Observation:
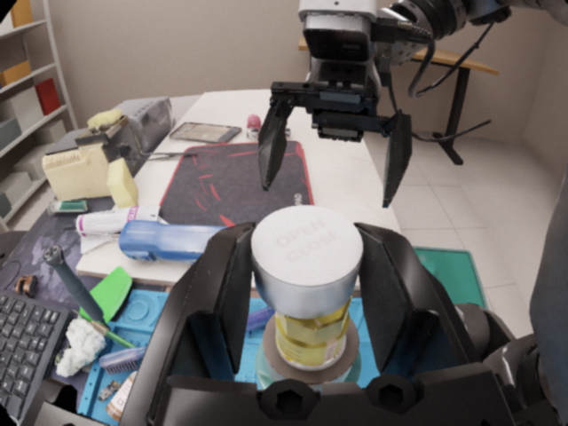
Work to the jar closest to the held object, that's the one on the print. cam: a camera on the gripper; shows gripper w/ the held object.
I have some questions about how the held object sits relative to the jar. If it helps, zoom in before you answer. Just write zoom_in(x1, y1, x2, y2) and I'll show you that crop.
zoom_in(210, 220, 370, 380)
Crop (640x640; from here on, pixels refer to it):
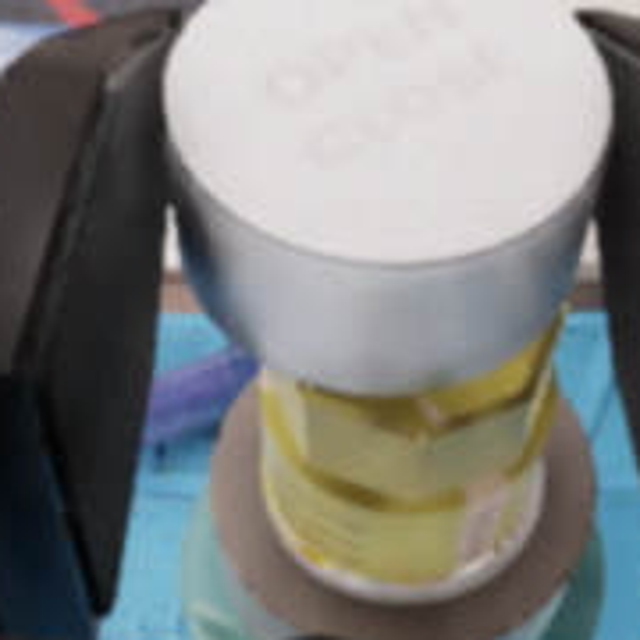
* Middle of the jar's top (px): (416, 307)
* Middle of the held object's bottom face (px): (380, 220)
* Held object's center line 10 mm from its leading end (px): (385, 142)
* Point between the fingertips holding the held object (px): (378, 32)
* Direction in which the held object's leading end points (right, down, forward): [0.01, 0.77, 0.64]
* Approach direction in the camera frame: [0.02, 0.77, 0.64]
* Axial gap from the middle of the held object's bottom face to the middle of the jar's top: 19.0 mm
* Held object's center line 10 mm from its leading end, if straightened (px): (383, 142)
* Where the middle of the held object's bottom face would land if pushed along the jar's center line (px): (374, 339)
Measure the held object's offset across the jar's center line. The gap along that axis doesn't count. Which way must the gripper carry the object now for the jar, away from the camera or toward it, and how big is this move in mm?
Away from the camera, 4.0 mm.
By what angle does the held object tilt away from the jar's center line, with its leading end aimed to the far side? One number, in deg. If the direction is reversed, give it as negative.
0
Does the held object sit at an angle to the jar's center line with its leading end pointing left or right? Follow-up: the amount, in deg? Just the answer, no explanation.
Left, 1 degree
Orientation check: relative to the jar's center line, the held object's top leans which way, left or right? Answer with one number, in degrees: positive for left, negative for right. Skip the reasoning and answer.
-1
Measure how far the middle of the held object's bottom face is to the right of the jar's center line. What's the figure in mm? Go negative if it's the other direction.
-3.9
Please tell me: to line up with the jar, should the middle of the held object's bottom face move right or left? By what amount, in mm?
Right, 3.9 mm
